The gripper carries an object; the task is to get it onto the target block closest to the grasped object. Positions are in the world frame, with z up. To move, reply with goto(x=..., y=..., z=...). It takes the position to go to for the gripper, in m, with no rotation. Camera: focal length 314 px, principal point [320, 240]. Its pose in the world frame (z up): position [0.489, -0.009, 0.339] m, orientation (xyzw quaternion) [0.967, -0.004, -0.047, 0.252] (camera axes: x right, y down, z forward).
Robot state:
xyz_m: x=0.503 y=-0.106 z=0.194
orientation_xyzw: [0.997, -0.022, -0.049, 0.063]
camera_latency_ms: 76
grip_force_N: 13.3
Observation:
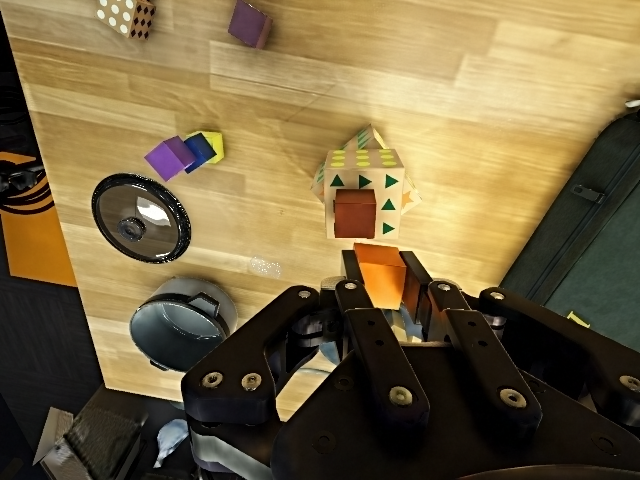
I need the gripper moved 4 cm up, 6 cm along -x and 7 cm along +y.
goto(x=0.443, y=-0.036, z=0.234)
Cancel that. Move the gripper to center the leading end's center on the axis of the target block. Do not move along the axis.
goto(x=0.493, y=-0.090, z=0.194)
